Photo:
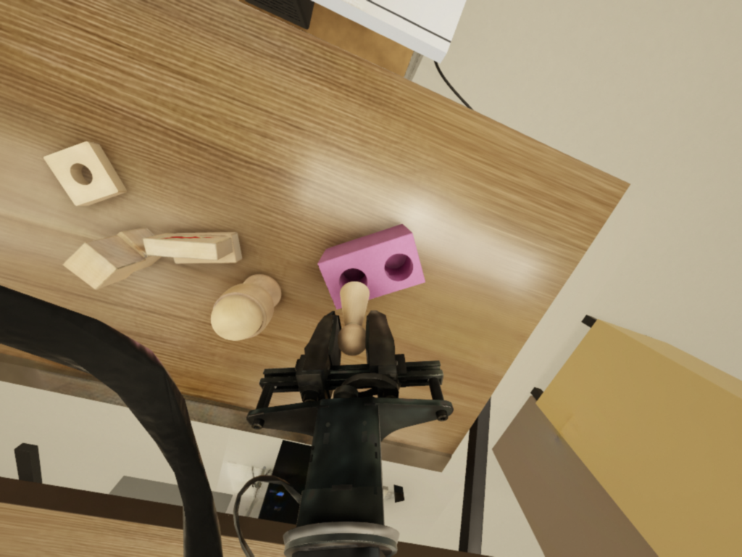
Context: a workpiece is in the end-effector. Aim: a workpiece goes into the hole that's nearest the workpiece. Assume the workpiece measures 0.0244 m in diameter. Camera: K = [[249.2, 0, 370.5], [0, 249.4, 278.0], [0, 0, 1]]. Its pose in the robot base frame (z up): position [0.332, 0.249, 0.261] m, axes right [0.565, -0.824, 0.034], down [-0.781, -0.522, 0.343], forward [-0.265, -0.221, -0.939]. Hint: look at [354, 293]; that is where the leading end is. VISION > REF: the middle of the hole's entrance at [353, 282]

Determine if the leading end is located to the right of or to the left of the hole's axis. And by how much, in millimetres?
right, 2.1 mm
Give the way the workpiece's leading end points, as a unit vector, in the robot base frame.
[0.20, 0.13, -0.97]
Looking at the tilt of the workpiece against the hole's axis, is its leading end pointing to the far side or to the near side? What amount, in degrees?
near side, 14°
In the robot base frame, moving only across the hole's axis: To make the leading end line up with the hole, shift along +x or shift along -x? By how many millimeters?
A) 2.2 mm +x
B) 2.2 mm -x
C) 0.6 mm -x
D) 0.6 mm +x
A
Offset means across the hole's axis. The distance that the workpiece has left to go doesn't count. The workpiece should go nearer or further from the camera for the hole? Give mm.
Nearer, 3.7 mm.
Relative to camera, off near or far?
Far
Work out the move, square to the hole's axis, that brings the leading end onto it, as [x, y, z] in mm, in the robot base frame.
[2.2, 3.6, 0.0]
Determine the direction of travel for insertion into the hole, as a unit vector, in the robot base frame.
[0.00, 0.00, -1.00]
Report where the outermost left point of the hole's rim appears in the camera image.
[338, 280]
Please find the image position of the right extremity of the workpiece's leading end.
[369, 294]
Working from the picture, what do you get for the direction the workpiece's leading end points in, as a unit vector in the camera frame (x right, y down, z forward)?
[-0.03, -0.56, 0.83]
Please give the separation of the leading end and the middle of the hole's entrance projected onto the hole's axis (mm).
16.4 mm
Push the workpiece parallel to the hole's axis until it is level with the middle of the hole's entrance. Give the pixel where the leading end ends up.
[355, 286]
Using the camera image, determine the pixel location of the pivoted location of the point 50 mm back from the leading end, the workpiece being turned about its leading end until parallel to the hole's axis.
[352, 324]
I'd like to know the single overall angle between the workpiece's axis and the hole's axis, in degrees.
14°
